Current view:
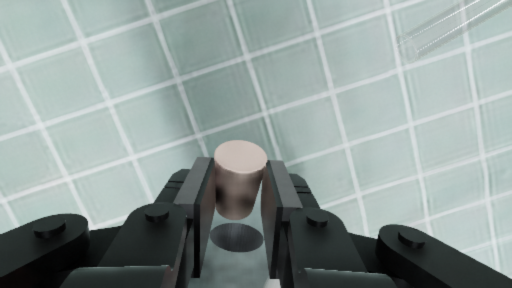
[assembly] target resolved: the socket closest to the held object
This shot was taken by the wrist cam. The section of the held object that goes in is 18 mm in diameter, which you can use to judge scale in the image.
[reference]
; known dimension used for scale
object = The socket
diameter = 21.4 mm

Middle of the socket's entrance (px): (236, 236)

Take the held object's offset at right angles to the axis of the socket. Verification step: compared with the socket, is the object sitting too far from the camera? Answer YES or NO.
YES

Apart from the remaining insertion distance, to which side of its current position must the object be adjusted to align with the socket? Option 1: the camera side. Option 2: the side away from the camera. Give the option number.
1
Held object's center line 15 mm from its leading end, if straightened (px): (238, 171)
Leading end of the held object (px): (234, 205)
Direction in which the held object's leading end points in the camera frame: [-0.14, 0.81, 0.58]
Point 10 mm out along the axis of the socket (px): (239, 213)

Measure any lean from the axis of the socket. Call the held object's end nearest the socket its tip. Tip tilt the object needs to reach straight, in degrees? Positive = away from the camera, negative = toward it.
-24°

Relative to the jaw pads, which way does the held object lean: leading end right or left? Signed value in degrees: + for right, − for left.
-4
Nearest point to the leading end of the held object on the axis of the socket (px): (239, 213)
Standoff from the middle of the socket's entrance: 10 mm
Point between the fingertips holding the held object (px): (238, 190)
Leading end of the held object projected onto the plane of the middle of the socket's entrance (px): (231, 226)
